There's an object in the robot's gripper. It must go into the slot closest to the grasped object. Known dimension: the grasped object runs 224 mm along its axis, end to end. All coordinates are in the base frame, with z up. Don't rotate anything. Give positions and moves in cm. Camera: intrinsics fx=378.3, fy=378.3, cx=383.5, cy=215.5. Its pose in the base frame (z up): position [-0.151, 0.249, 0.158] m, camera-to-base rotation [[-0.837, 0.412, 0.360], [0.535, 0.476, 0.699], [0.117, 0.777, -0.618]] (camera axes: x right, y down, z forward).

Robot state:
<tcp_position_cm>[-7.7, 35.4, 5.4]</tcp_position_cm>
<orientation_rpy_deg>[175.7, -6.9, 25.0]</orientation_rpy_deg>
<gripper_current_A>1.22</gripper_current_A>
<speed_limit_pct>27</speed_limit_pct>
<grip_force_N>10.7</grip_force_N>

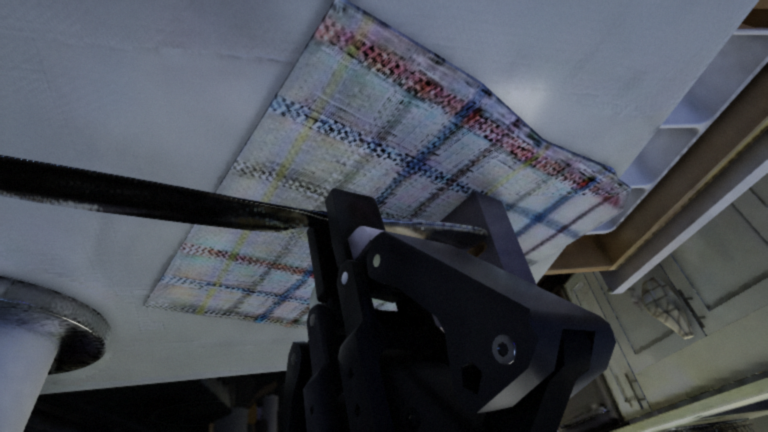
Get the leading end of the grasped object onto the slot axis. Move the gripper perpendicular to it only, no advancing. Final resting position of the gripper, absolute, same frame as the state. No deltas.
[-6.7, 35.8, 5.7]
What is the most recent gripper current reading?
1.22 A
